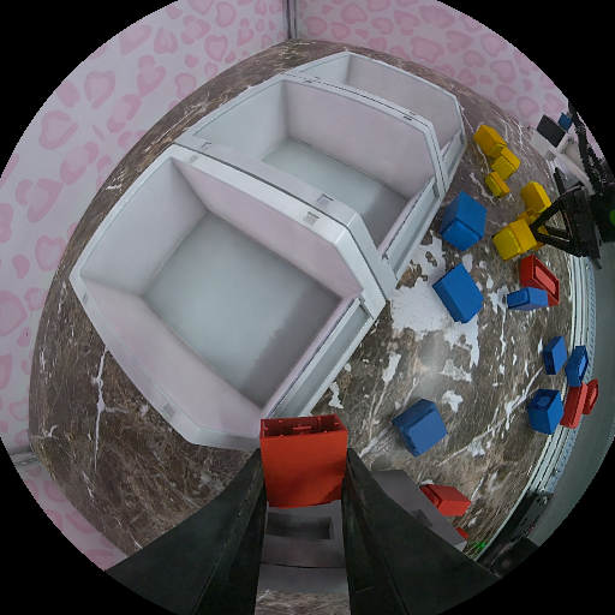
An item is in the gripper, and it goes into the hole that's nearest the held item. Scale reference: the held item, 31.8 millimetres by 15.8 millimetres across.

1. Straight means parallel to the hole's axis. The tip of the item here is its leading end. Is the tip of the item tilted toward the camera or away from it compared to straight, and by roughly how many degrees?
Away from the camera, 11.0°

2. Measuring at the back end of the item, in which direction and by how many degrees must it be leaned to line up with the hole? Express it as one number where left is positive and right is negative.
-5.6°

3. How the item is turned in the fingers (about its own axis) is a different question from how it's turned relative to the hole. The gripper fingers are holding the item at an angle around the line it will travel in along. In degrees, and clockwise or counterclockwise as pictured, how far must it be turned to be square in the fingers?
9.8 degrees, clockwise

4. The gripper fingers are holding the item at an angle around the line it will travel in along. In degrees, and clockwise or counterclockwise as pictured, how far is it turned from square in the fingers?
9.8 degrees, counterclockwise

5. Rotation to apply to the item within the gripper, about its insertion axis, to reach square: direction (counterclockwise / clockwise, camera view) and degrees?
clockwise, 9.8°

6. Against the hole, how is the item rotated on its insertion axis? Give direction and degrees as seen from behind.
Anticlockwise 9.8°

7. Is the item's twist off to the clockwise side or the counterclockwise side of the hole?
counterclockwise

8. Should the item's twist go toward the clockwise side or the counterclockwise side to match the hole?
clockwise

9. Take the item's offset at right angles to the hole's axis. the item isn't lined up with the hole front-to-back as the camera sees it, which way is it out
forward, toward the camera

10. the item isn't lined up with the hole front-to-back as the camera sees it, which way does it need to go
back, away from the camera

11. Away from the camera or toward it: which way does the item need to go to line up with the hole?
away
